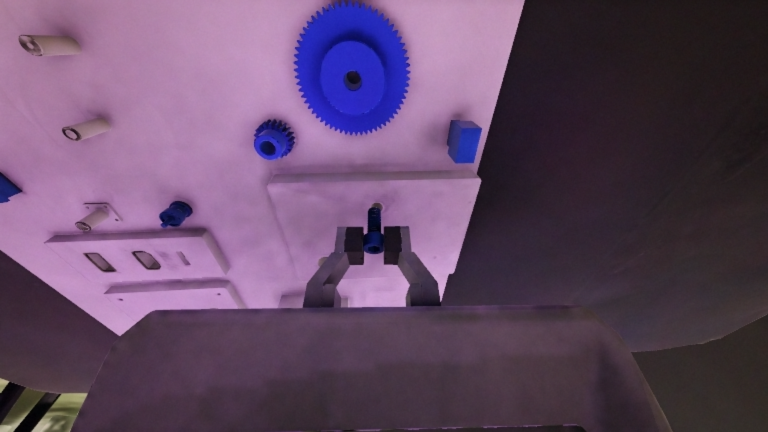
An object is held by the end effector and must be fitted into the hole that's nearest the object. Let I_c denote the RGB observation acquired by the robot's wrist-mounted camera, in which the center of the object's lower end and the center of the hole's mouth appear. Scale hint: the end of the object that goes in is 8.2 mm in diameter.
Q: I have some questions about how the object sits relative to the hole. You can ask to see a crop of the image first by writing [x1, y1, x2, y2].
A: [300, 170, 410, 280]
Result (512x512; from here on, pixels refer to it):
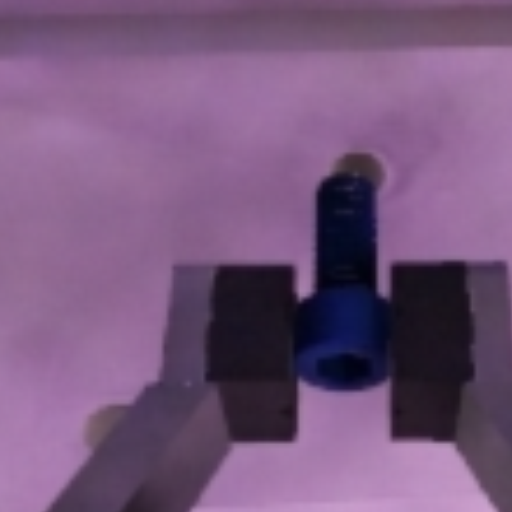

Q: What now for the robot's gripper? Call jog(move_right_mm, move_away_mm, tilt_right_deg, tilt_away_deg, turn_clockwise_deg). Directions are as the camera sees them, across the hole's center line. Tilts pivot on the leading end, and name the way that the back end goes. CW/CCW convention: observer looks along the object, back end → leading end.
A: jog(1.9, 14.6, 4, -15, 0)
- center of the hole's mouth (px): (357,175)
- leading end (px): (345,189)
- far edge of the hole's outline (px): (359,198)
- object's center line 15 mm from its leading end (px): (344,280)
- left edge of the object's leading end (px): (315,190)
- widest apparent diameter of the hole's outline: 56 px
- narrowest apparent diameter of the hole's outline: 45 px
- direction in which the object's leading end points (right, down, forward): [-0.01, -0.79, 0.61]
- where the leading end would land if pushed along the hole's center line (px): (339,99)
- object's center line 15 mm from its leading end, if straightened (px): (350,259)
